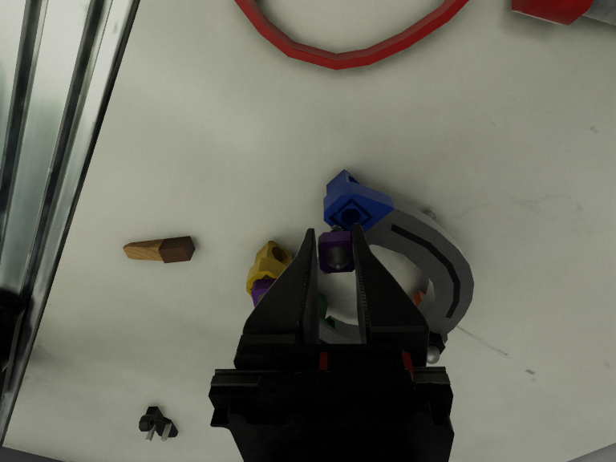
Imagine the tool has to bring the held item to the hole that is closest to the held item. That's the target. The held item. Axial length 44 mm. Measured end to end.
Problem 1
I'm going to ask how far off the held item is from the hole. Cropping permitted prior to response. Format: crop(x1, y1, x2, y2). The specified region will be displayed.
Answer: crop(280, 180, 380, 280)
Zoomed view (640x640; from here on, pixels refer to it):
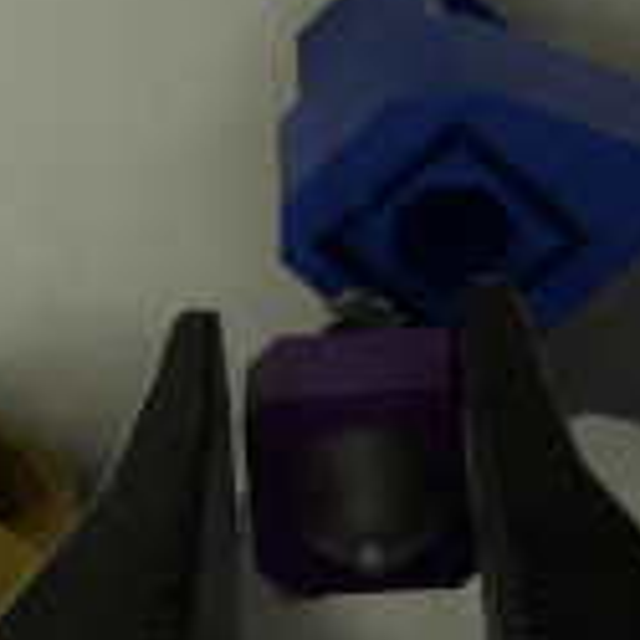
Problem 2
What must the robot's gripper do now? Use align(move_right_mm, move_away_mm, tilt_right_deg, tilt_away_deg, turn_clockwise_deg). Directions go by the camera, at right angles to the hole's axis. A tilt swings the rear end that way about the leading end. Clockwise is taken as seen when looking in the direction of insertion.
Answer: align(10.2, -5.0, 1, 5, 0)
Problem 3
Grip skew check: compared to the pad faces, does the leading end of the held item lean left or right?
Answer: left
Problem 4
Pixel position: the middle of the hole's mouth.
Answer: (453, 242)
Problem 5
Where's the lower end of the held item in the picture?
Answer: (358, 306)
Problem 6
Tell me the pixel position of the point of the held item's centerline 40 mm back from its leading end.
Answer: (372, 535)
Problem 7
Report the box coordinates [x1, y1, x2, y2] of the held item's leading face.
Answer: [328, 279, 389, 333]
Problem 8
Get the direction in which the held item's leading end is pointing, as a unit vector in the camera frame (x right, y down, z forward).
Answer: [0.04, -0.49, 0.87]
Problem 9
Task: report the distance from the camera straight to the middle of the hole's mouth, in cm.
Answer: 21.8 cm
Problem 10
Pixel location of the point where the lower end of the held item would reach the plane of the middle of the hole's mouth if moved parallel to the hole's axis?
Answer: (358, 297)
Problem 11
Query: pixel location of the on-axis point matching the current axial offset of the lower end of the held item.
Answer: (455, 251)
